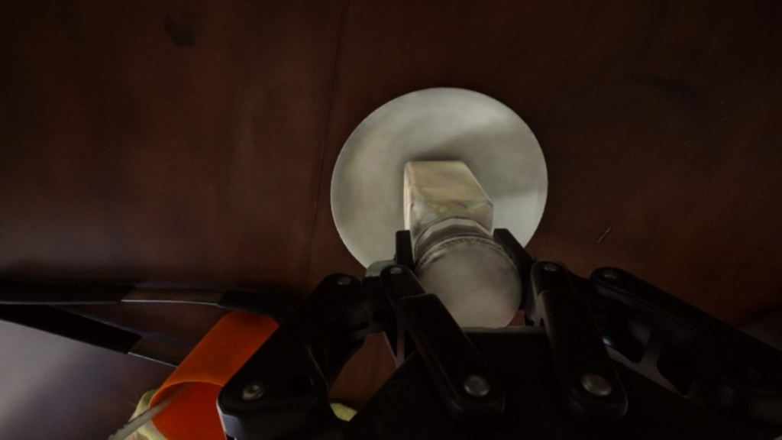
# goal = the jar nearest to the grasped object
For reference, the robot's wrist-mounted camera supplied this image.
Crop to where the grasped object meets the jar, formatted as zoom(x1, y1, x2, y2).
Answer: zoom(360, 180, 540, 360)
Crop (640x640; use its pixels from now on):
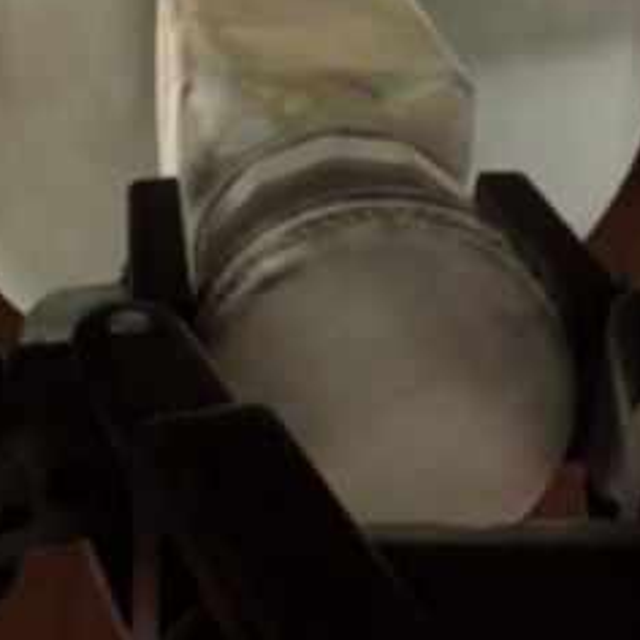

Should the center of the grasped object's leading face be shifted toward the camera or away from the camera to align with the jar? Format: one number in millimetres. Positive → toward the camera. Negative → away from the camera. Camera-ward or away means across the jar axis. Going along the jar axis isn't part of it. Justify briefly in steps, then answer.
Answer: Leading end at (367, 369), jar at (345, 292)
Gap along the axis ≈ 16.2 mm
Pushed straight on, it lands at (343, 294)
Its miss has a component of 1.9 px away from the camera
Scale that way ≈ 6.65 px/mm
Offset = 1.9 / 6.65 = 0.3 mm
Answer: 0.3

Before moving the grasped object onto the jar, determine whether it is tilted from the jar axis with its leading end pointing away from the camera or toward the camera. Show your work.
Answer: If it were straight, the grasped object would be seen about 37° from end-on
It's seen about 27° from end-on
Its tail end leans 37 - 27 = 10° toward the camera, so its leading end points away from the camera
Answer: away

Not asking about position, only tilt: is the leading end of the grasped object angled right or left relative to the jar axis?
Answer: left
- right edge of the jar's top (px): (493, 249)
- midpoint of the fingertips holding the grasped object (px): (318, 230)
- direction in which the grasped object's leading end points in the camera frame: [0.01, -0.25, 0.97]
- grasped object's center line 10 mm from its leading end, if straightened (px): (384, 424)
